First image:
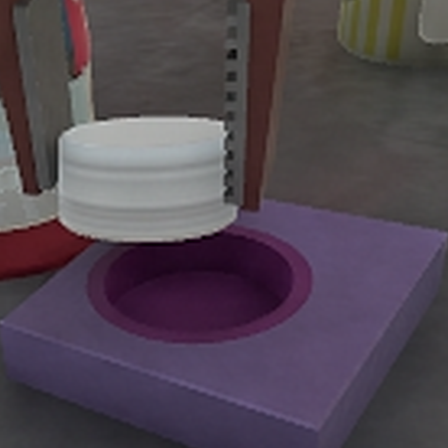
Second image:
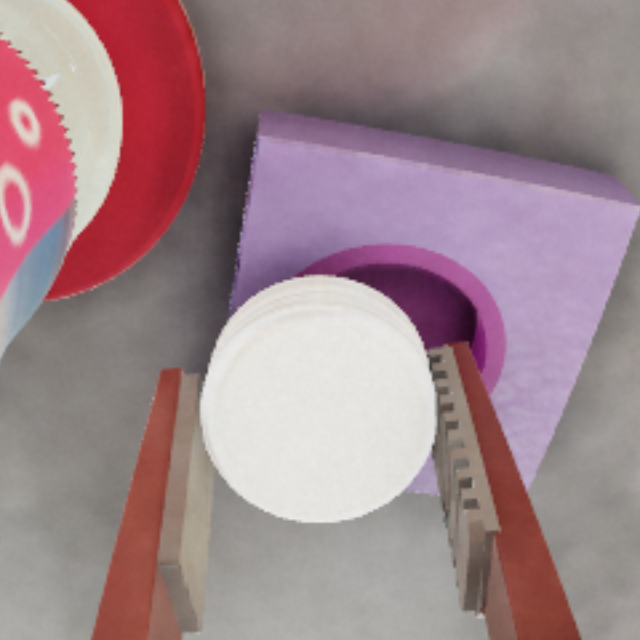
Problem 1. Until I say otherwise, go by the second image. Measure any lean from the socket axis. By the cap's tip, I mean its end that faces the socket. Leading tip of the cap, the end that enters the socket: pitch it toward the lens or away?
Toward the lens
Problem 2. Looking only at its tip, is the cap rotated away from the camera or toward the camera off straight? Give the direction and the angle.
Away from the camera, 13°
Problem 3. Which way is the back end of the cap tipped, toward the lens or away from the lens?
Toward the lens
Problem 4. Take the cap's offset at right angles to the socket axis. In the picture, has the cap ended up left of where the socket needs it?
Yes
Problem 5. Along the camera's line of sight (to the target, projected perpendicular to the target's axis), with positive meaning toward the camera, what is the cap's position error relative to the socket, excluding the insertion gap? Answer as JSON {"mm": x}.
{"mm": 5}
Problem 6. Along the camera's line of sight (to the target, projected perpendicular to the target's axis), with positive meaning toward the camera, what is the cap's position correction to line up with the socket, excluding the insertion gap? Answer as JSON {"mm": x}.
{"mm": -5}
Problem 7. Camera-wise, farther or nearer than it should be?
Nearer
